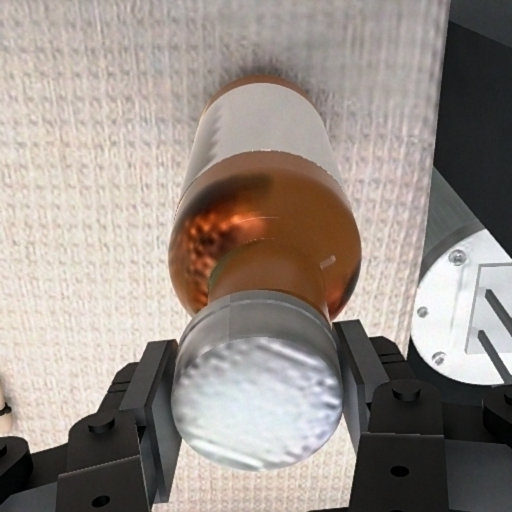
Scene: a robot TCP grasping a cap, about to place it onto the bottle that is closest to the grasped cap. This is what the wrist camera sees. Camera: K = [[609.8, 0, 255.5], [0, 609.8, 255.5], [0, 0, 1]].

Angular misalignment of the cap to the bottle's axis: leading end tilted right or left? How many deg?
0°
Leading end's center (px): (257, 359)
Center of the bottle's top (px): (268, 343)
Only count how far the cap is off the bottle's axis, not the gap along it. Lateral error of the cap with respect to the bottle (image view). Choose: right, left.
Left
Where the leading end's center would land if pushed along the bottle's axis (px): (256, 345)
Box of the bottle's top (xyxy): [203, 288, 332, 393]
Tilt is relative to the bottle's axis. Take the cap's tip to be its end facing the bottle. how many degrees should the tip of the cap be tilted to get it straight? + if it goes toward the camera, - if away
+3°
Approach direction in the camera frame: [-0.03, -0.48, 0.88]
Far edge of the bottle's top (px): (271, 393)
